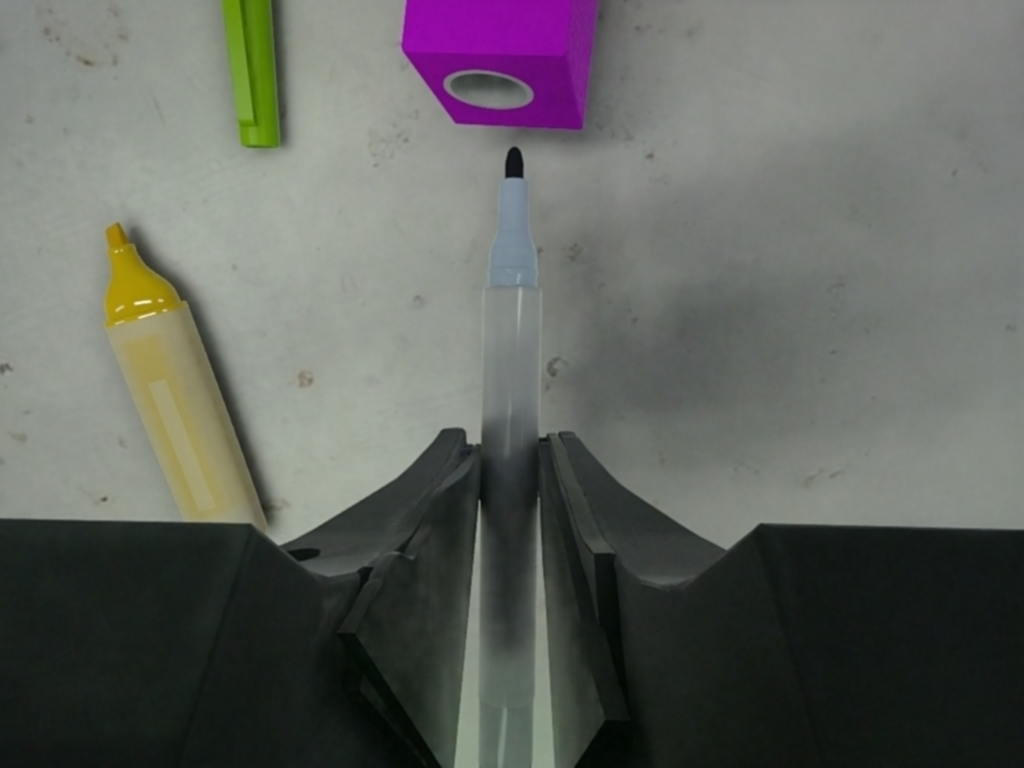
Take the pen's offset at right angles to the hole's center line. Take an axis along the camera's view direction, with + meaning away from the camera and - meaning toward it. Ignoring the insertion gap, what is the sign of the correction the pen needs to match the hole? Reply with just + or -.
-

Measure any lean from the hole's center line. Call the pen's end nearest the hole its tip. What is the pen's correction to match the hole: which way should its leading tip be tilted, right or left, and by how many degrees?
Right, 6 degrees

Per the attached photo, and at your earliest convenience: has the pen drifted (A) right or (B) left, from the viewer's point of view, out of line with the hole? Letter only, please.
A
